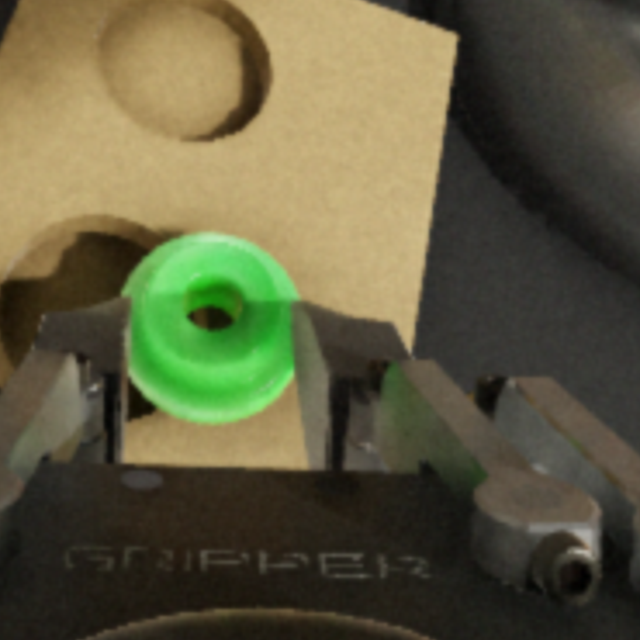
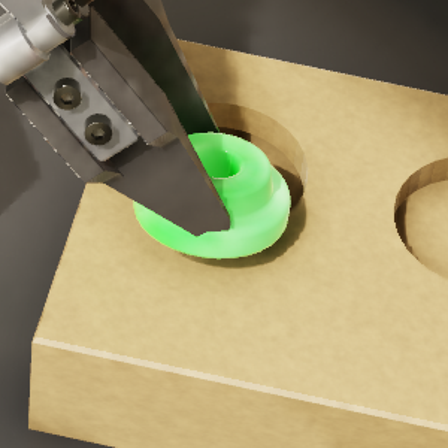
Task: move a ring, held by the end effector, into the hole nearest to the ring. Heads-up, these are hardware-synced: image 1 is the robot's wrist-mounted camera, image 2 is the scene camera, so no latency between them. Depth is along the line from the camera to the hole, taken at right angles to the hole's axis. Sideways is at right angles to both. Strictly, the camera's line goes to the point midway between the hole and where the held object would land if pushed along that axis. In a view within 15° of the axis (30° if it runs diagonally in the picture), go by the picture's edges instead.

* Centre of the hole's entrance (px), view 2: (220, 166)
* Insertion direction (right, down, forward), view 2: [-0.11, 0.70, 0.71]
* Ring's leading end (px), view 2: (210, 212)
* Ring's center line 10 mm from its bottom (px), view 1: (211, 308)
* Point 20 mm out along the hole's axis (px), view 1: (125, 269)
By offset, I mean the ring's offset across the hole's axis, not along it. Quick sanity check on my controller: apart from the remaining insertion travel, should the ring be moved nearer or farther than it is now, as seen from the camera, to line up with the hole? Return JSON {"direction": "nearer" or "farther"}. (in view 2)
{"direction": "farther"}
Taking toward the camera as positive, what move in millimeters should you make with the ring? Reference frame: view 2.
-18.6 mm
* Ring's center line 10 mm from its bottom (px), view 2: (215, 174)
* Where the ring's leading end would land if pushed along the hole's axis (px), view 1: (201, 342)
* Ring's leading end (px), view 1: (209, 332)
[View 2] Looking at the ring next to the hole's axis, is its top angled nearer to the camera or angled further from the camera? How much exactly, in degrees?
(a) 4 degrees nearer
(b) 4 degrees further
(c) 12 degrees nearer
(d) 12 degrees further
d
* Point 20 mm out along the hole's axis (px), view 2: (228, 102)
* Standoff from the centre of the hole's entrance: 0.54 cm
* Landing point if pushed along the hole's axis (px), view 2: (208, 229)
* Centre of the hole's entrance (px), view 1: (103, 313)
